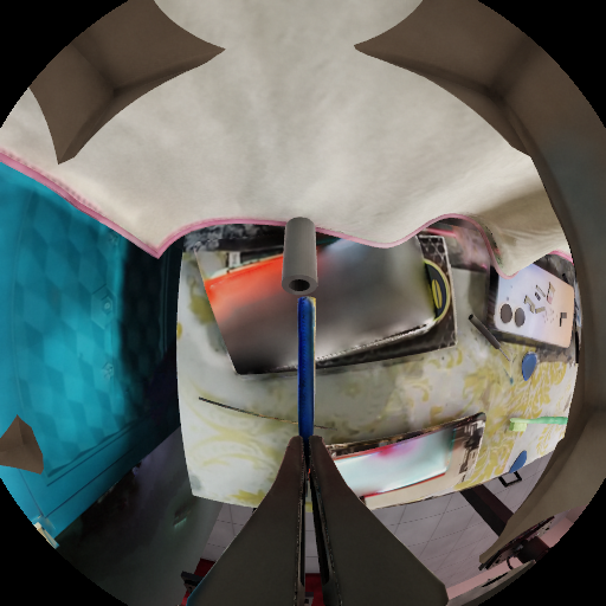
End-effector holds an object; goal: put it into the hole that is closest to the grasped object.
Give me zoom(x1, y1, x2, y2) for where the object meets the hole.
zoom(240, 260, 360, 380)
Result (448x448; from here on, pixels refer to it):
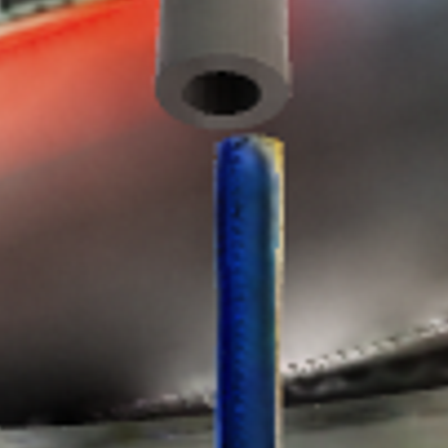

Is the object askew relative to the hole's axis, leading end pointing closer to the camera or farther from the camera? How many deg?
11.2 degrees closer

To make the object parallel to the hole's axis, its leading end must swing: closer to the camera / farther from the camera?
farther

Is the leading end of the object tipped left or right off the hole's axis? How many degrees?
0.3 degrees right

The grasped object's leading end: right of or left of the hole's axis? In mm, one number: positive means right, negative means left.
3.3

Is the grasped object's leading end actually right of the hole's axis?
yes

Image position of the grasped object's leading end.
(248, 146)

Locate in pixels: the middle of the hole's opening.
(221, 94)

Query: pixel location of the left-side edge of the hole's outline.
(182, 94)

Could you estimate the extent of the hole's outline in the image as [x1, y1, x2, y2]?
[182, 71, 260, 115]

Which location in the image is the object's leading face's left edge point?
(215, 146)

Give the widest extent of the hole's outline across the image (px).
78

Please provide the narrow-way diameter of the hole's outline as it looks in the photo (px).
44

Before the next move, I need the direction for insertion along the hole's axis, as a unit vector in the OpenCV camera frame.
[0.00, -0.86, 0.51]

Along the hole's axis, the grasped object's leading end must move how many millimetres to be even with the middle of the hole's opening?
7.8 mm

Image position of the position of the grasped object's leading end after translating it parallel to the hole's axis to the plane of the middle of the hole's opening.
(248, 93)
